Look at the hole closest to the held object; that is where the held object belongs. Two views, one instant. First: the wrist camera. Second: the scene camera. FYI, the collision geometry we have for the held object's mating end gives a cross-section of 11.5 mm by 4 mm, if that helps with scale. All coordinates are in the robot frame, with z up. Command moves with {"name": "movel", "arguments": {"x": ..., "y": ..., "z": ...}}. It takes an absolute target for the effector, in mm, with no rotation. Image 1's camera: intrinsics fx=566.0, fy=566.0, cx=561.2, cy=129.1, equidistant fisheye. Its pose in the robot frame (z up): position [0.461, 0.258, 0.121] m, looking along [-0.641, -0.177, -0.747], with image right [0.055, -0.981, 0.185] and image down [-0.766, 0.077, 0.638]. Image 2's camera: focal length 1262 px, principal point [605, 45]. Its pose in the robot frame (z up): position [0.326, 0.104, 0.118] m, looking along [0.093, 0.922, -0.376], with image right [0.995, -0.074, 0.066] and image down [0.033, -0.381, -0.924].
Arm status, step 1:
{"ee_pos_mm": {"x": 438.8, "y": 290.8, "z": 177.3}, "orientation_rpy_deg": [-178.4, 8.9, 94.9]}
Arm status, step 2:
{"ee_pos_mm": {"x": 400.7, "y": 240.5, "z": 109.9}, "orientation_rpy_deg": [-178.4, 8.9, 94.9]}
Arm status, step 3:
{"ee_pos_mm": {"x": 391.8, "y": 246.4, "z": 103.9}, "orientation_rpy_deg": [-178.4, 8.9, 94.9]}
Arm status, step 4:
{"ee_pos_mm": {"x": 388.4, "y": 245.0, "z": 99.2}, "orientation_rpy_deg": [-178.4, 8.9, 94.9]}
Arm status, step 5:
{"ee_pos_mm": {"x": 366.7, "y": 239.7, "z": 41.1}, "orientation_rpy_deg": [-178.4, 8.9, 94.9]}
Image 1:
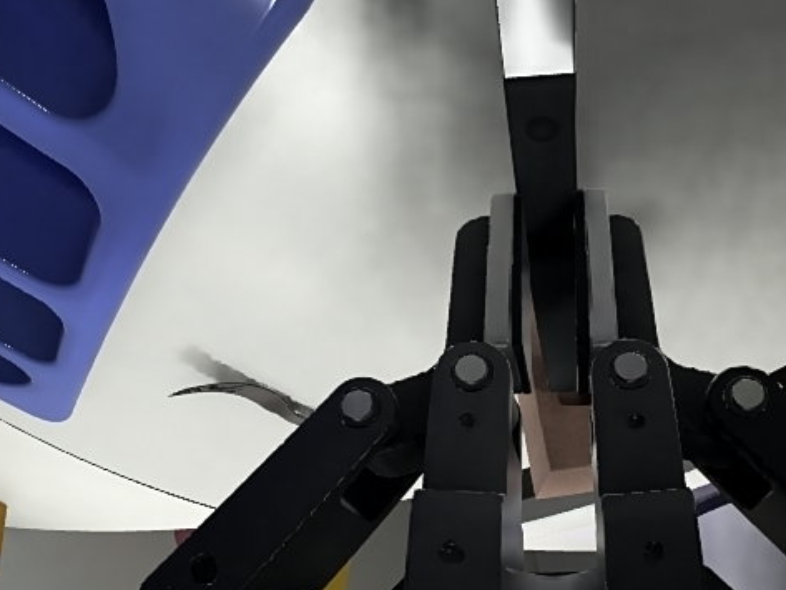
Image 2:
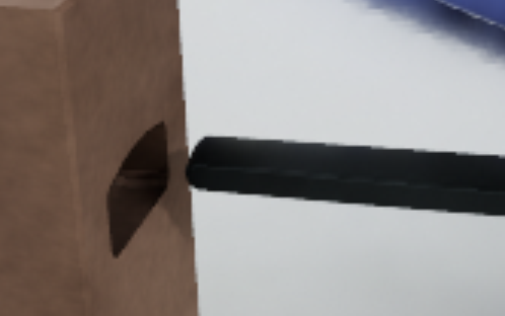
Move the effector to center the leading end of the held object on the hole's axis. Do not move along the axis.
{"name": "movel", "arguments": {"x": 366.1, "y": 233.0, "z": 41.5}}

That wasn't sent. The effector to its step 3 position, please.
{"name": "movel", "arguments": {"x": 391.8, "y": 246.4, "z": 103.9}}

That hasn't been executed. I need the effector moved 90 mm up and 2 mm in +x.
{"name": "movel", "arguments": {"x": 368.7, "y": 239.7, "z": 131.1}}
